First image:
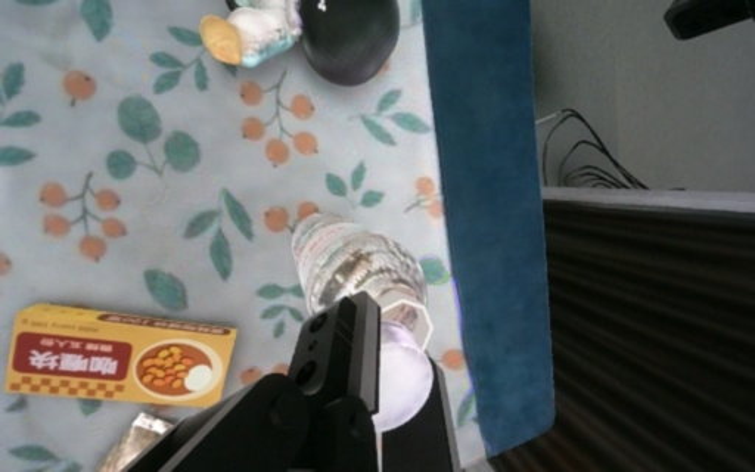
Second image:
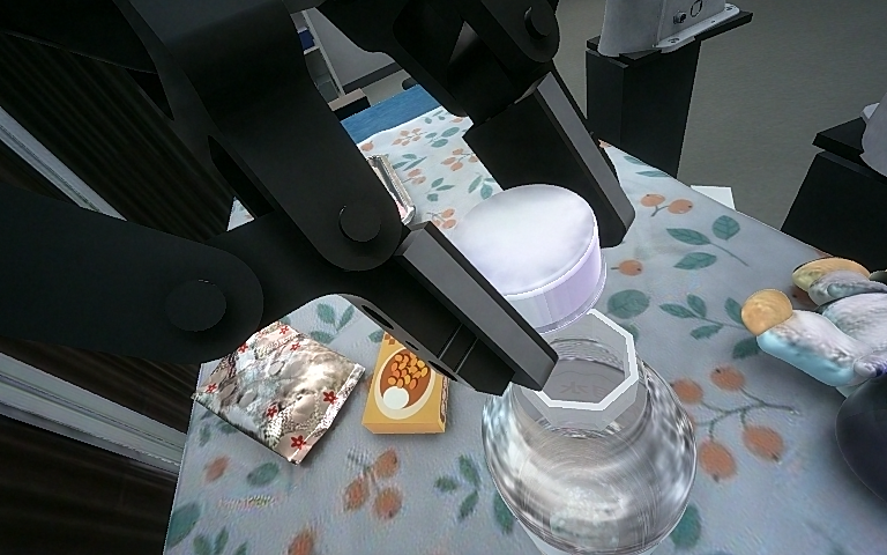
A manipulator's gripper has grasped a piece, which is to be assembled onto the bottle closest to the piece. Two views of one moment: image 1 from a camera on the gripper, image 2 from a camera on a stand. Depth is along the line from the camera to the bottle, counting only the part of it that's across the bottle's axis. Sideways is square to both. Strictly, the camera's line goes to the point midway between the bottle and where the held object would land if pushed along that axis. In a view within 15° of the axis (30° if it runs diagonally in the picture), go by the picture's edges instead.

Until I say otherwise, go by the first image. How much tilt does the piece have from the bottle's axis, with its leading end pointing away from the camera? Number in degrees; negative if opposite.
-6.3
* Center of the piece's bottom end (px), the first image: (373, 362)
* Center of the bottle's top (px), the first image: (401, 332)
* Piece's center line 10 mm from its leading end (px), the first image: (383, 382)
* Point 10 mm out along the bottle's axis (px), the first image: (411, 344)
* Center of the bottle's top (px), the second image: (573, 353)
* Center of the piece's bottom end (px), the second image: (528, 276)
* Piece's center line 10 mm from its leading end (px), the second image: (517, 246)
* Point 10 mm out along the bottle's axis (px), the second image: (570, 327)
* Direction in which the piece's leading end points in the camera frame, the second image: [0.39, 0.60, 0.70]
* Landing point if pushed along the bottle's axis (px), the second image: (535, 309)
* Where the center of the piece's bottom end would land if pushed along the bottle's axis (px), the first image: (364, 345)
